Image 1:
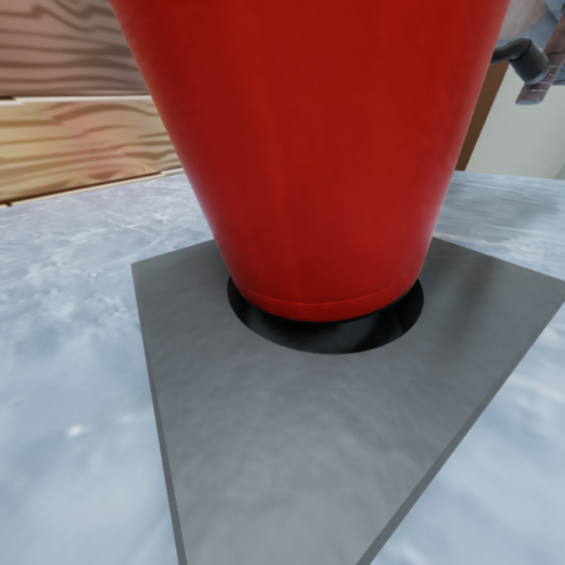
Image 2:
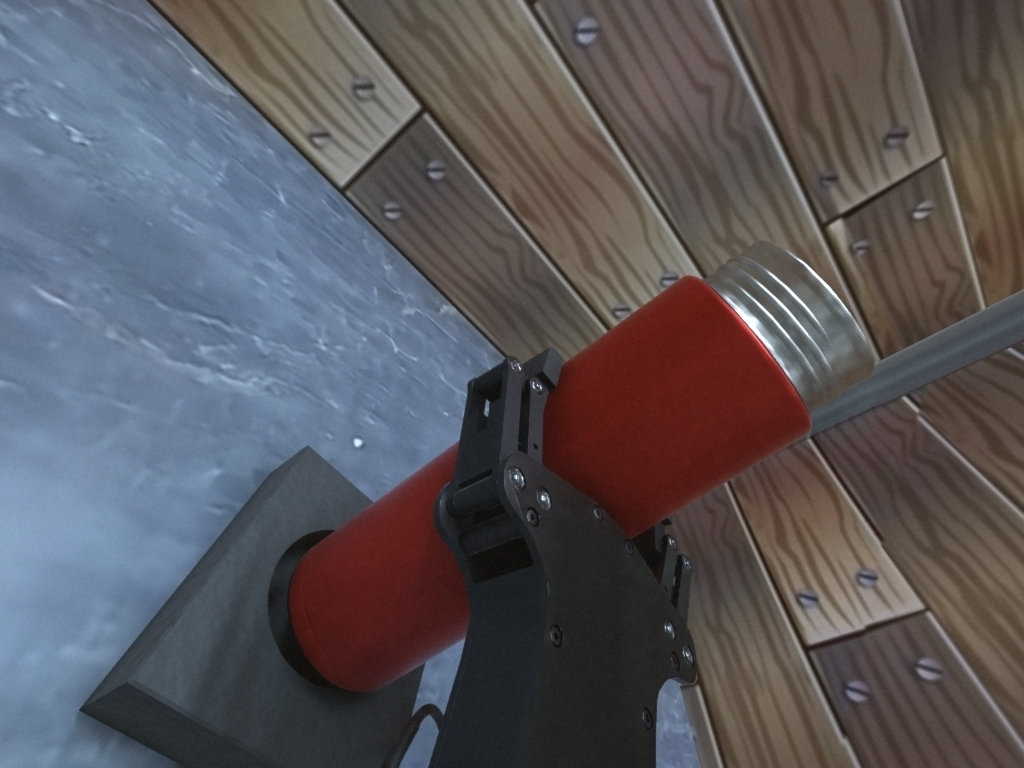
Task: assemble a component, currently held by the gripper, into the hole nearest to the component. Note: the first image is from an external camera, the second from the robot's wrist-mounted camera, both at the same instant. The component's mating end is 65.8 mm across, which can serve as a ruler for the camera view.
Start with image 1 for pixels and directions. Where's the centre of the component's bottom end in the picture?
[319, 254]

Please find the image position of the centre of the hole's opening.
[319, 274]

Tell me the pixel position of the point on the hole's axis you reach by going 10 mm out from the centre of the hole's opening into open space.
[321, 250]

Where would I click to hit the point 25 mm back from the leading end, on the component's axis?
[314, 186]

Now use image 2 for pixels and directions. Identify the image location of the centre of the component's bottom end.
[351, 612]

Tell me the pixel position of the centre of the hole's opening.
[339, 602]

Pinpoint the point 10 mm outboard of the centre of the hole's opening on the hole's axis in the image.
[353, 594]

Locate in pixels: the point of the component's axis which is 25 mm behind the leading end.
[392, 584]

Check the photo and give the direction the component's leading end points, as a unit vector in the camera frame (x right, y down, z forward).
[-0.78, 0.58, 0.24]

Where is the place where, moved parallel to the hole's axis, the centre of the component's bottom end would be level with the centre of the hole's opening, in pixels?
[343, 616]

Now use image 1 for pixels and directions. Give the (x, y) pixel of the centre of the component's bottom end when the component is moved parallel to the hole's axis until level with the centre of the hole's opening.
[318, 265]

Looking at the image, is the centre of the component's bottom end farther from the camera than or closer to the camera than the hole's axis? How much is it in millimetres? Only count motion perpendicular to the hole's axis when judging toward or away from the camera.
6.1 mm farther

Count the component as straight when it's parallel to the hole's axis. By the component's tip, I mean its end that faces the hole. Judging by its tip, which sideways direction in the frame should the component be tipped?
Left

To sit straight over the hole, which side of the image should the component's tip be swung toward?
Left

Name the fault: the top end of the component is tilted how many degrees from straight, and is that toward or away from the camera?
6 degrees toward the camera

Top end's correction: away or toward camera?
away

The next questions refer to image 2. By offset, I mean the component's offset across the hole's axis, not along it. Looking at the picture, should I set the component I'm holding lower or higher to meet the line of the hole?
higher
